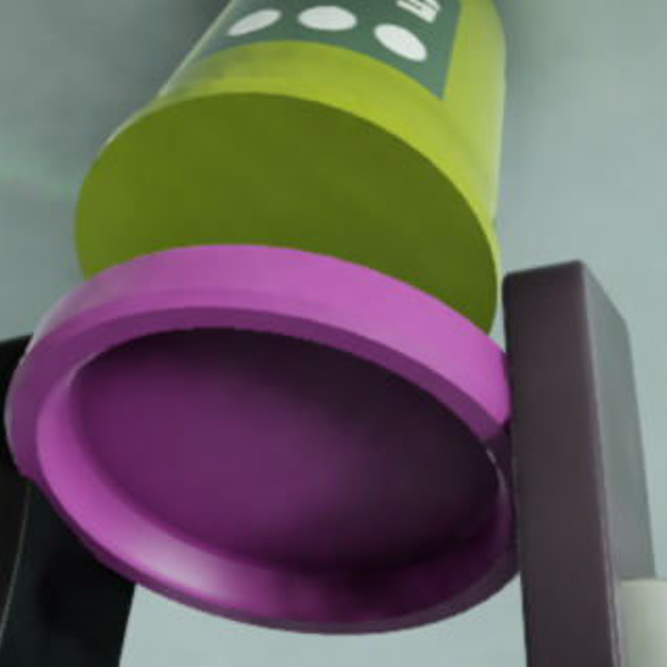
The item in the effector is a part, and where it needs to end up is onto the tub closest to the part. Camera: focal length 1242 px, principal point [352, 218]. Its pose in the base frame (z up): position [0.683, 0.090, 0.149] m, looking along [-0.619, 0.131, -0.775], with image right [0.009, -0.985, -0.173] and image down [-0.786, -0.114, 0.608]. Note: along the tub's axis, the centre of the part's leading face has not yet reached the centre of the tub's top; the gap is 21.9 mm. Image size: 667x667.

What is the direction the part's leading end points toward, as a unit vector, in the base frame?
[0.07, 0.02, -1.00]
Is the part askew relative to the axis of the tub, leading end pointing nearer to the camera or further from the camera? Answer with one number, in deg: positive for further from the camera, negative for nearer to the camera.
-4
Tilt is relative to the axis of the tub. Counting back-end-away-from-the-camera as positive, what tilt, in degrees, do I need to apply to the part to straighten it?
-4 degrees
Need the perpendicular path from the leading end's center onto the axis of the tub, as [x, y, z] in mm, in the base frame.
[0.4, 5.3, 0.0]
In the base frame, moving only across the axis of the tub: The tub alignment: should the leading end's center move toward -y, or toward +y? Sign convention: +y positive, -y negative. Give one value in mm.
5.3
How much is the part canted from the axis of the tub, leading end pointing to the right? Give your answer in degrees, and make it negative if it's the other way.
-2
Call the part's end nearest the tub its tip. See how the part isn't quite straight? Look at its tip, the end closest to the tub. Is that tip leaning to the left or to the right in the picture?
Left
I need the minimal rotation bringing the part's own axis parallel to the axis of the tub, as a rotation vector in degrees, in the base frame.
[-1, 4, 0]
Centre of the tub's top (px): [281, 276]
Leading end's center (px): [286, 436]
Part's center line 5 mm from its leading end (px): [275, 480]
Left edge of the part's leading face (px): [25, 364]
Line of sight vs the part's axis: 54°
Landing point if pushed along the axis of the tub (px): [329, 285]
